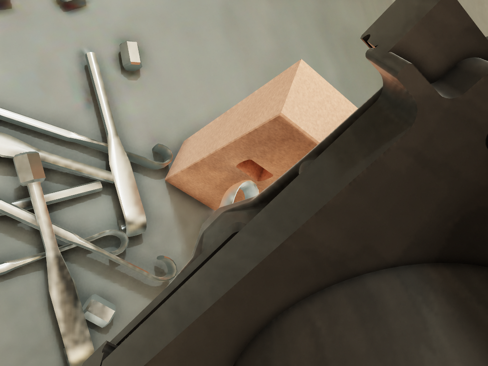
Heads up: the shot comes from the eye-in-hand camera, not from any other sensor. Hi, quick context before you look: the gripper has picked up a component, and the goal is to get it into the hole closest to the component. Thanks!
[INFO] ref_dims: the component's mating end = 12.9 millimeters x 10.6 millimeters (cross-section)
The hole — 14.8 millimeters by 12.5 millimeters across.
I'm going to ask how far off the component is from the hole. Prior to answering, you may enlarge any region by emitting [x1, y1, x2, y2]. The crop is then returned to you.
[190, 140, 290, 240]
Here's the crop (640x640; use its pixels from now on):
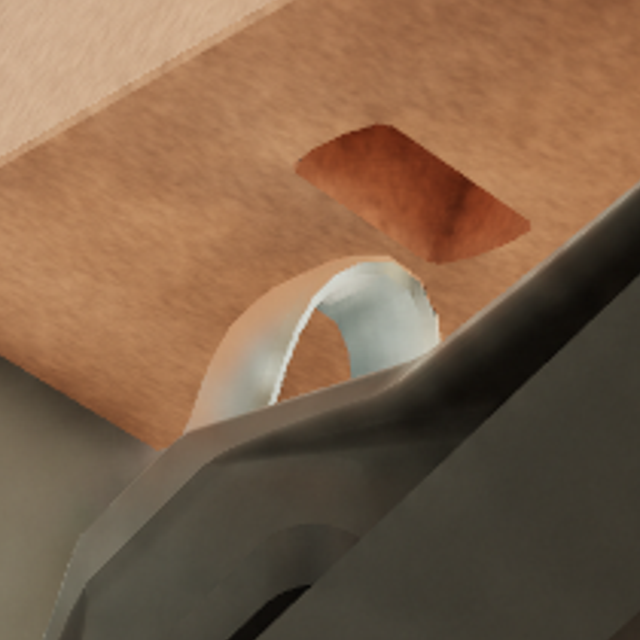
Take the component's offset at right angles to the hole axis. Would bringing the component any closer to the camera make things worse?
No
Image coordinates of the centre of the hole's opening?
x=410, y=196
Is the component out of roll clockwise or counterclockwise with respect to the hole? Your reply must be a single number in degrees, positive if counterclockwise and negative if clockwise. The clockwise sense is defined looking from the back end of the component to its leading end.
1.2
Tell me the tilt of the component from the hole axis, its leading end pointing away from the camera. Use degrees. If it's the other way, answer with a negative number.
3.3
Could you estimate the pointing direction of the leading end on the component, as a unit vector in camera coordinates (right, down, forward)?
[0.36, -0.79, 0.50]
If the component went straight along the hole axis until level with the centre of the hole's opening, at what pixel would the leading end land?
x=394, y=215
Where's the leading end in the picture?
x=369, y=279
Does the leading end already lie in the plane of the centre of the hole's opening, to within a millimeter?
no
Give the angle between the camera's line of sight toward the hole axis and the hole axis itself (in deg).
61.3
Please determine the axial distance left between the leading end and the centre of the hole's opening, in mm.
5.5
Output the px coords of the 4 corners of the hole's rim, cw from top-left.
x=281, y=163, x=379, y=116, x=543, y=230, x=439, y=270
